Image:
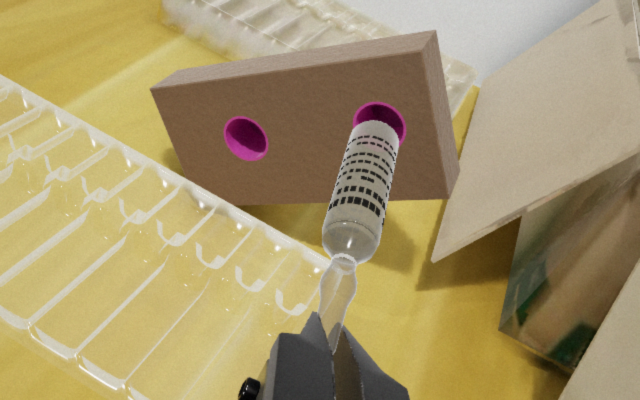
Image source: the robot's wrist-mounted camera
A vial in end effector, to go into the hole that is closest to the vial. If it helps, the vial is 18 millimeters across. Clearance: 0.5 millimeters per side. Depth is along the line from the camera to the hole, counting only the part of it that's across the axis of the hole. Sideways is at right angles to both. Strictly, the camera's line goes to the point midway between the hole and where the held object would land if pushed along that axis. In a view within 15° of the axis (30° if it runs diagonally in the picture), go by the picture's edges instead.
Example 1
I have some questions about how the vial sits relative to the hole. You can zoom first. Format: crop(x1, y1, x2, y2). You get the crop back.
crop(250, 60, 450, 260)
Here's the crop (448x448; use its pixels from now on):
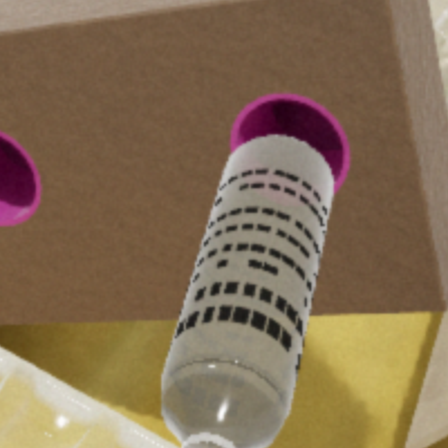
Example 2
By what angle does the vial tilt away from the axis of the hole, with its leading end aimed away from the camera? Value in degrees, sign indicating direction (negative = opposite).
-3
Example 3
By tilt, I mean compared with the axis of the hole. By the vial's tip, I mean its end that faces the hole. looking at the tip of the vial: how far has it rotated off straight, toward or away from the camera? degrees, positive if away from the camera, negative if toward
-3°
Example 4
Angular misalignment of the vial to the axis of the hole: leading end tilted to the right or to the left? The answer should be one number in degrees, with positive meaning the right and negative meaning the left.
-12
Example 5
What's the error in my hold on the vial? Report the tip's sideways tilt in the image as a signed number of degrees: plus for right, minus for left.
-12°
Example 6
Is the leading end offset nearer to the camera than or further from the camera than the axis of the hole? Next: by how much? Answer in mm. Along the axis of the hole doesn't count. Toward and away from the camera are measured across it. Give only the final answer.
2.7 mm nearer
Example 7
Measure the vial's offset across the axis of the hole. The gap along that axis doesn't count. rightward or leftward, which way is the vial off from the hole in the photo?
rightward
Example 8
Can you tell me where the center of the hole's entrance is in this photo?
(289, 151)
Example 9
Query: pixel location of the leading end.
(279, 176)
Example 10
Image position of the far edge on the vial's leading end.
(254, 213)
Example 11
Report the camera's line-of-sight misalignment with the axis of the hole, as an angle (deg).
31
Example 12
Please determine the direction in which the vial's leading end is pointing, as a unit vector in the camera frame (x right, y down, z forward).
[0.21, -0.66, 0.72]
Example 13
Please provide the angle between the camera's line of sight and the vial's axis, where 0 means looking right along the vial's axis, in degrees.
37
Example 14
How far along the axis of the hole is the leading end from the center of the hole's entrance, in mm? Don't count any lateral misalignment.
12.6 mm
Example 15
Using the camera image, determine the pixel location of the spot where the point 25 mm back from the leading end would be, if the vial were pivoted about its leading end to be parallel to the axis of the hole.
(229, 252)
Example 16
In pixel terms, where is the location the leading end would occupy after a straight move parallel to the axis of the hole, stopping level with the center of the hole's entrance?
(302, 143)
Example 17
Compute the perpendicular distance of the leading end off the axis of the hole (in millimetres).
2.9
